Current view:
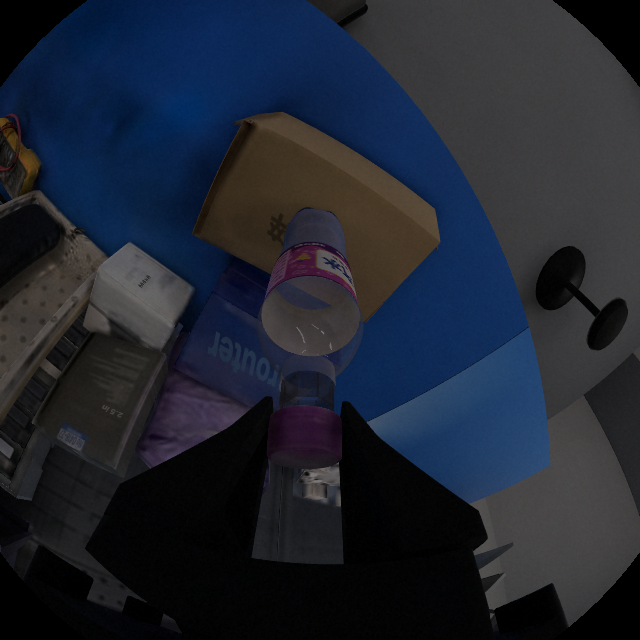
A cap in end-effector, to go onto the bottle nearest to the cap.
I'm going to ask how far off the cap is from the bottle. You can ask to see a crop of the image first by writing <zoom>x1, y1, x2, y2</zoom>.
<zoom>240, 370, 360, 490</zoom>
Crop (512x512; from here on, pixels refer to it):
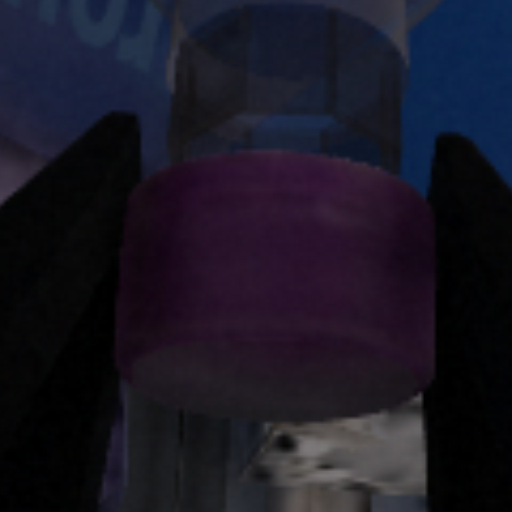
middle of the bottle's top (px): (284, 173)
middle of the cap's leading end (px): (279, 221)
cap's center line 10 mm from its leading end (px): (276, 316)
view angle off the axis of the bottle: 57°
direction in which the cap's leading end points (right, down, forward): [0.01, -0.68, 0.73]
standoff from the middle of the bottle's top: 6.0 mm
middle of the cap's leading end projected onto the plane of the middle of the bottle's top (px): (281, 171)
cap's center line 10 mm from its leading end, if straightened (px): (276, 312)
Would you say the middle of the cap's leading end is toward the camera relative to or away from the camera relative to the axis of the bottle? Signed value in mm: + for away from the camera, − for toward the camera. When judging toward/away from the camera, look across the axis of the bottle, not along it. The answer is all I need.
-0.3
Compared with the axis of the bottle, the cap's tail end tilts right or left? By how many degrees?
0°
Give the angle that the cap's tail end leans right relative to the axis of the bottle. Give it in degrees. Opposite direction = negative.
0
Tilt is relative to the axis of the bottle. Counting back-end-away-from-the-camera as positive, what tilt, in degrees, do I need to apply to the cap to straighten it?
-6 degrees
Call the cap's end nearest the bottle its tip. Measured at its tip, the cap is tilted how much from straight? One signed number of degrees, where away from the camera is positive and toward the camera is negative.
-6°
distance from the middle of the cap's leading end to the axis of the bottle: 0.4 mm
